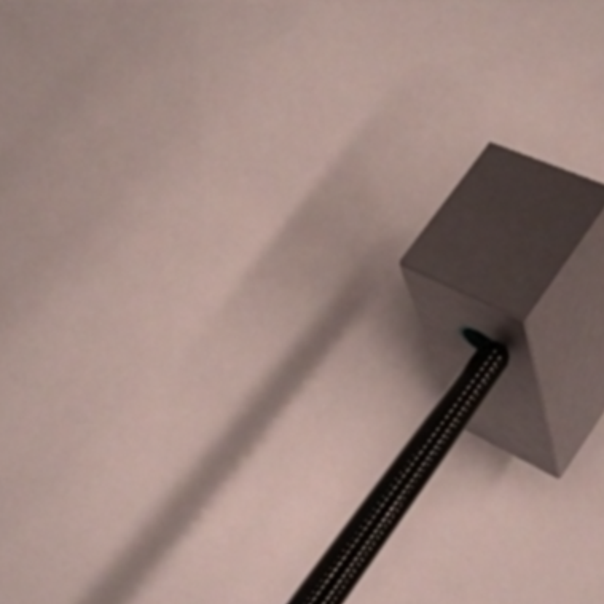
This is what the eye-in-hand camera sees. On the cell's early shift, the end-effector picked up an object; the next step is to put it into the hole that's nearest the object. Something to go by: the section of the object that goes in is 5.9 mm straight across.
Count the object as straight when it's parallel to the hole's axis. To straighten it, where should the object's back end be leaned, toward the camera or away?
It should be leaned away from the camera.

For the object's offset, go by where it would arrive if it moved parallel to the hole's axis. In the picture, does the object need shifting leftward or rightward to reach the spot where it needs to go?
It needs shifting leftward.

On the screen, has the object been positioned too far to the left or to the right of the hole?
It has been positioned too far to the right.

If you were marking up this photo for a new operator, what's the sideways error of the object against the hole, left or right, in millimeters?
Right, 3.0 mm

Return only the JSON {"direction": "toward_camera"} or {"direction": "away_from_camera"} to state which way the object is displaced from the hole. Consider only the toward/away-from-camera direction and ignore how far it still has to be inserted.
{"direction": "toward_camera"}
